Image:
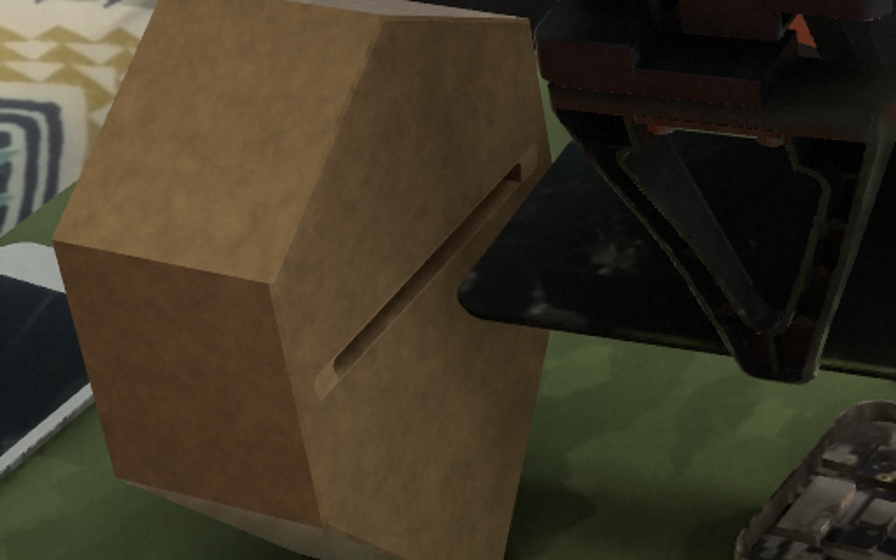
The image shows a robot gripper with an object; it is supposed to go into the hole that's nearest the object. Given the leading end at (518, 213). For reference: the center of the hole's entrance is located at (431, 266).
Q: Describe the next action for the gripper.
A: Swing the object's rear end 3 deg toward the bottom of the picture and 4 deg to the near side, pivoting on its leading end. Move the object 14.2 mm toward the bottom of the picture and 26.9 mm to the near side. Then slide it straight in.
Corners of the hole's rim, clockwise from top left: (519, 160), (522, 180), (336, 382), (331, 361)
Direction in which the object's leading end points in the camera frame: [-0.89, -0.13, 0.43]
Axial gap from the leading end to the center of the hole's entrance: 2.8 mm
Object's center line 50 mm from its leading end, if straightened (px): (731, 251)
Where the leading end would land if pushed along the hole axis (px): (506, 210)
